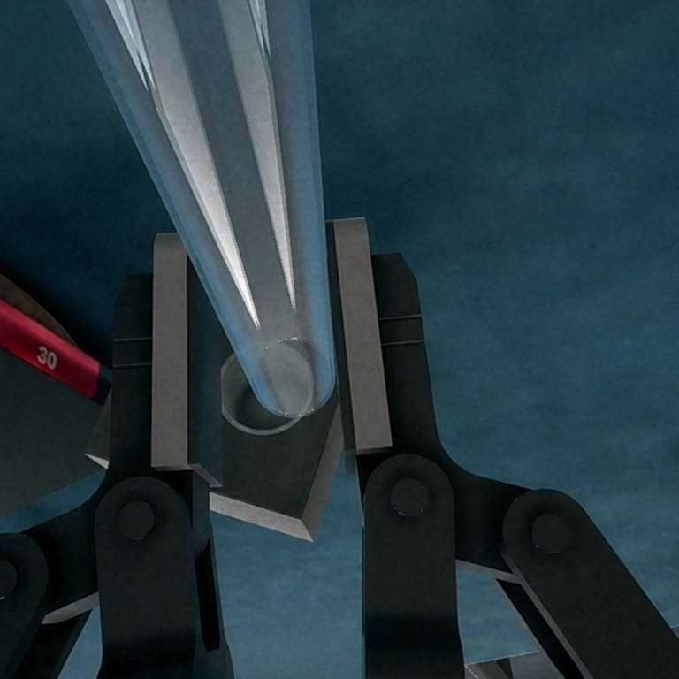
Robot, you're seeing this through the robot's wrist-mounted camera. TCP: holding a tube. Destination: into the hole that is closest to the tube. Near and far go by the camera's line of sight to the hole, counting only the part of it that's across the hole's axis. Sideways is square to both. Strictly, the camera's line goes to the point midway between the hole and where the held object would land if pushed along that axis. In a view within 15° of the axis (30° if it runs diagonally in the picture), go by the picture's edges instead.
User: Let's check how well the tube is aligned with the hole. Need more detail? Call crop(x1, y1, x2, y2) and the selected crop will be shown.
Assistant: crop(160, 210, 460, 510)
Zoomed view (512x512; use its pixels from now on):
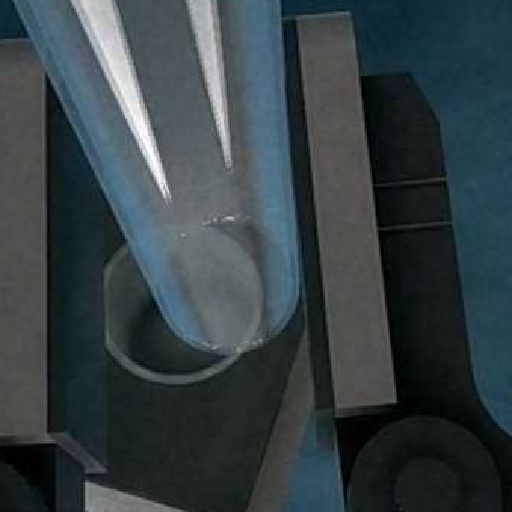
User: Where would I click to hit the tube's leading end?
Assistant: (228, 285)
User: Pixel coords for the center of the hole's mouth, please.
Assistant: (178, 301)
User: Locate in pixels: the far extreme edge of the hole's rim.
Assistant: (155, 234)
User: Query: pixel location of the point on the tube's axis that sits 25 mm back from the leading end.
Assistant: (214, 231)
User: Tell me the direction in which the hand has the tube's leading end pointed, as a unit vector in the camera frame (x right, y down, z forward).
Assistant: [0.01, 0.30, 0.95]
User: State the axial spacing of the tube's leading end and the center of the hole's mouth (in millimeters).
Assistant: 1.7
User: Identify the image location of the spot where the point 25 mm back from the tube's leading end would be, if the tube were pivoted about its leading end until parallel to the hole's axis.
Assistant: (208, 219)
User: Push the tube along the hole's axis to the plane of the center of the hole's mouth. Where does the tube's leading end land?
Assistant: (229, 288)
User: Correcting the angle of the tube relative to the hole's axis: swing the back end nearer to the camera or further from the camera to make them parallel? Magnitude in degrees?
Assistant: 4° further
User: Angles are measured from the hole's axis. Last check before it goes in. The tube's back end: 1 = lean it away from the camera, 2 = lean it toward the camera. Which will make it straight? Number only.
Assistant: 1
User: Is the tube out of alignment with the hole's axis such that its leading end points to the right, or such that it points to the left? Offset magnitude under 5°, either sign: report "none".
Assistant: none
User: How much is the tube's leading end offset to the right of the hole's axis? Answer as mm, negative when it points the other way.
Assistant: 7.2
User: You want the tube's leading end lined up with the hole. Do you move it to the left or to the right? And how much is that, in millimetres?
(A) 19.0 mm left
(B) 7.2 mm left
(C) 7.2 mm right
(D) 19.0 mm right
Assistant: B
